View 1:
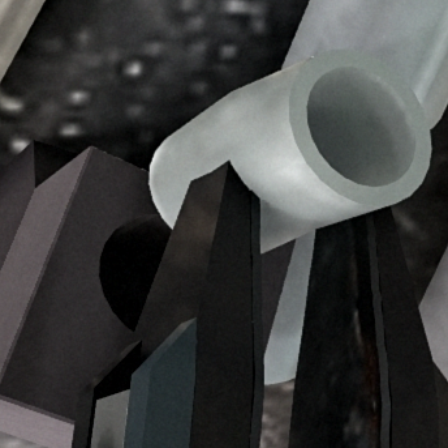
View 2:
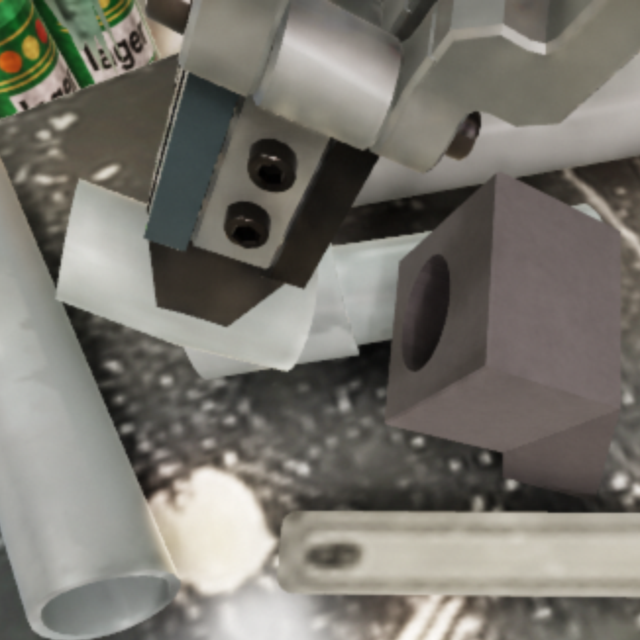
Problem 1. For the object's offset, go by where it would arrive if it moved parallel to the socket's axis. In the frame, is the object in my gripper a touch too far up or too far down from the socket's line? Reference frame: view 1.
up
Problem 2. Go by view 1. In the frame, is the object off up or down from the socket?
up
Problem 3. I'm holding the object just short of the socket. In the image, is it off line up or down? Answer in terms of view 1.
up
